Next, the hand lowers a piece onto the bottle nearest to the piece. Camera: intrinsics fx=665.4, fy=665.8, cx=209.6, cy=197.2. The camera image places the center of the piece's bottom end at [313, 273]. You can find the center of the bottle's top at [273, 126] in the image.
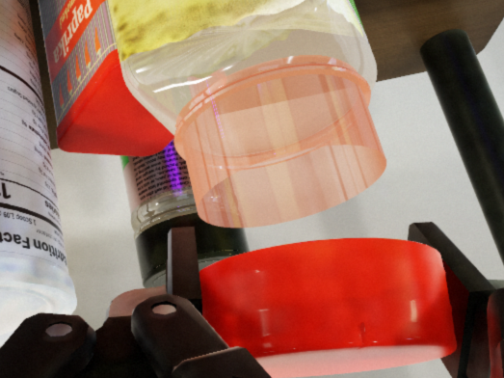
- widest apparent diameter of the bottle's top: 205 px
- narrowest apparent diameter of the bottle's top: 88 px
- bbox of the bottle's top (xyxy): [174, 69, 372, 172]
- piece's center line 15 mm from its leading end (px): [322, 340]
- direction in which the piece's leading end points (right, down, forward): [-0.07, -0.94, 0.35]
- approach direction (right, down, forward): [-0.22, -0.91, 0.36]
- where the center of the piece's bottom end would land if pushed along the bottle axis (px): [268, 112]

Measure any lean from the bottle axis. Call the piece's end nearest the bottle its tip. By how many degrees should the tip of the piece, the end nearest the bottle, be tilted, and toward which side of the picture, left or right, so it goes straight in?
9° to the left

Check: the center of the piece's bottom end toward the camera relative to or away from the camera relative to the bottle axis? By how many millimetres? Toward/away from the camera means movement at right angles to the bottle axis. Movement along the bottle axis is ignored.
8.6 mm toward

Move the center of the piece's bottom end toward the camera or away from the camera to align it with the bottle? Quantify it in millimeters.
8.6 mm away
